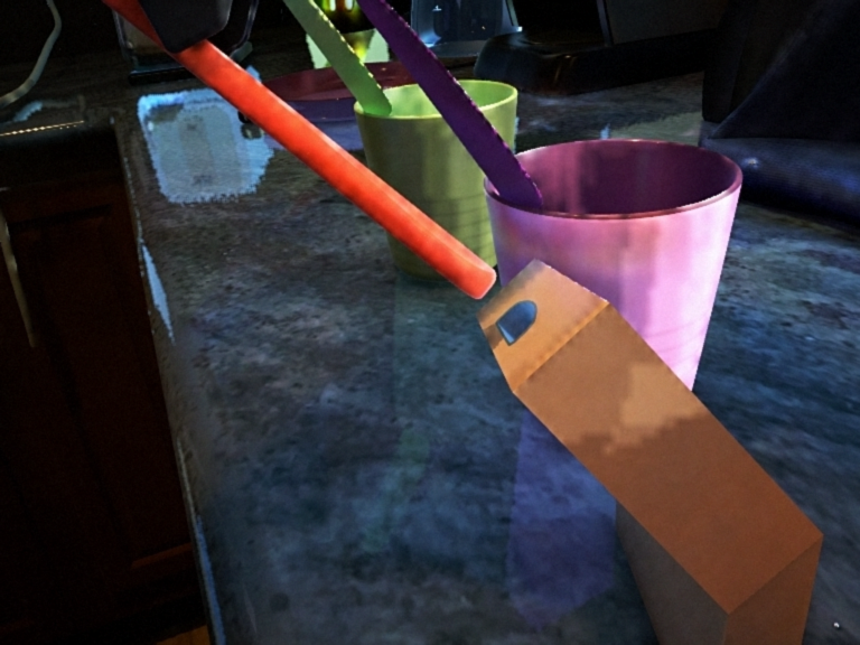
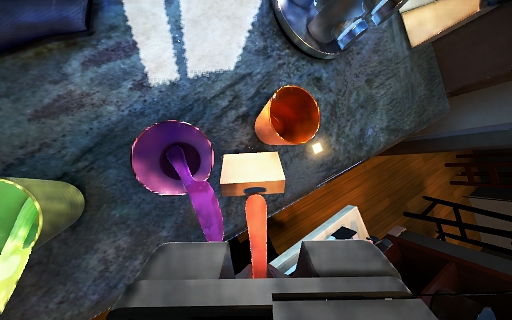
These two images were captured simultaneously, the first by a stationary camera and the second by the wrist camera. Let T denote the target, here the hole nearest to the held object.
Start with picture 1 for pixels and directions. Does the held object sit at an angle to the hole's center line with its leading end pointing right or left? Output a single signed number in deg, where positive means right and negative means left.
7.7

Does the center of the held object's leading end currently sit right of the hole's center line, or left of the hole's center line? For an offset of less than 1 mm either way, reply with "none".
none

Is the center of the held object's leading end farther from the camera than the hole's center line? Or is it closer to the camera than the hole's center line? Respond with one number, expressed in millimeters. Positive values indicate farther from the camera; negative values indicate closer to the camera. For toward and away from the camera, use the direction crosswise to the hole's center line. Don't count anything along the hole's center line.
-0.2

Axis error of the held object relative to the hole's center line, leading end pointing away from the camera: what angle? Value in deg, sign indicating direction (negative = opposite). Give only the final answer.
-0.4
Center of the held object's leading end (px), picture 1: (489, 287)
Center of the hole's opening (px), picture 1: (517, 318)
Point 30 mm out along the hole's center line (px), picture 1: (418, 214)
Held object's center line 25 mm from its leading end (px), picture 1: (394, 211)
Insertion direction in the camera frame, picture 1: [0.69, 0.71, 0.14]
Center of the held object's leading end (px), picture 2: (255, 195)
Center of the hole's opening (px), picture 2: (254, 189)
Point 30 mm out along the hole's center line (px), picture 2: (256, 211)
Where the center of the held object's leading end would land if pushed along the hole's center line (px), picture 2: (255, 189)
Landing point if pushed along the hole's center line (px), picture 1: (518, 318)
